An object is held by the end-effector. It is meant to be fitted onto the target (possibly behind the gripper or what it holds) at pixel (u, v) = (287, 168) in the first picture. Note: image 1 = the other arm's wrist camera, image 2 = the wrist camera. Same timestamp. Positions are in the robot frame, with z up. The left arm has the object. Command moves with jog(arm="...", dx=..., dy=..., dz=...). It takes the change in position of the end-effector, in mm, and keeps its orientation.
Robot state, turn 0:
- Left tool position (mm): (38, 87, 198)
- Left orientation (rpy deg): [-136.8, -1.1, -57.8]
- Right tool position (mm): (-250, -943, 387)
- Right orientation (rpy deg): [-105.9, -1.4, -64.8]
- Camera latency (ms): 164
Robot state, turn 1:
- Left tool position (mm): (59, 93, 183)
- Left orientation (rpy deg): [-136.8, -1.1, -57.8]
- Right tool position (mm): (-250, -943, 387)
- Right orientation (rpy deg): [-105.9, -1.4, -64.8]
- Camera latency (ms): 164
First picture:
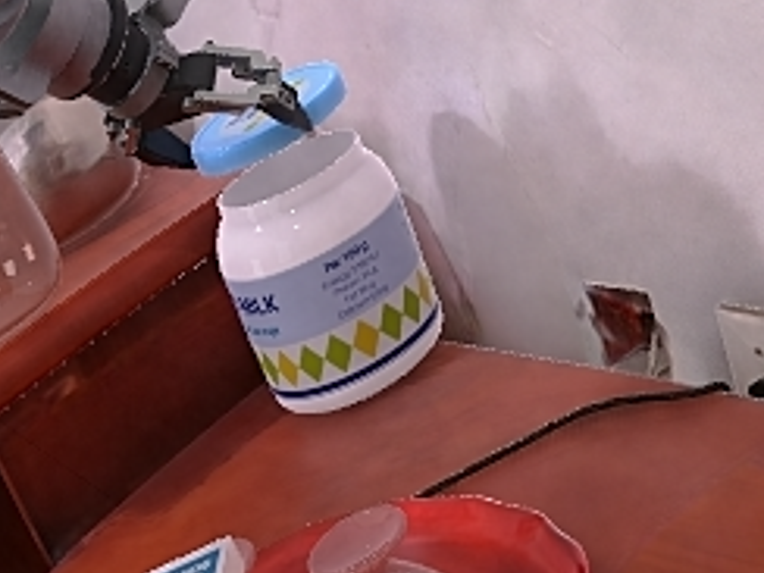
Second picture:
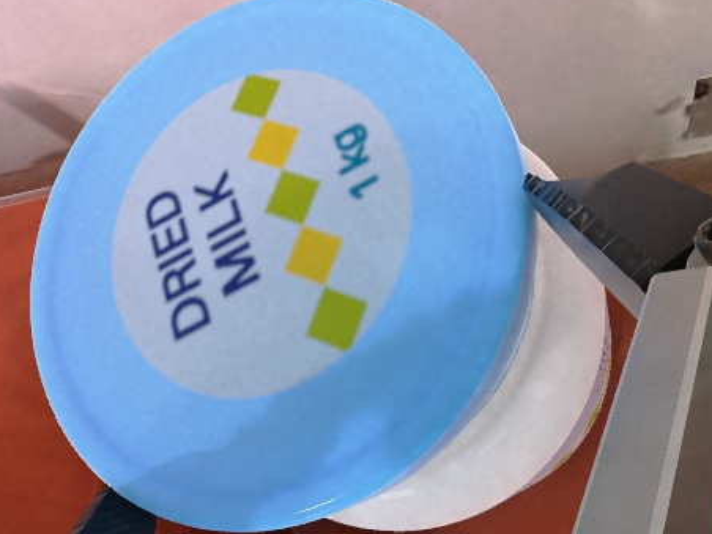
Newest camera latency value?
164 ms

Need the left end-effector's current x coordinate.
59
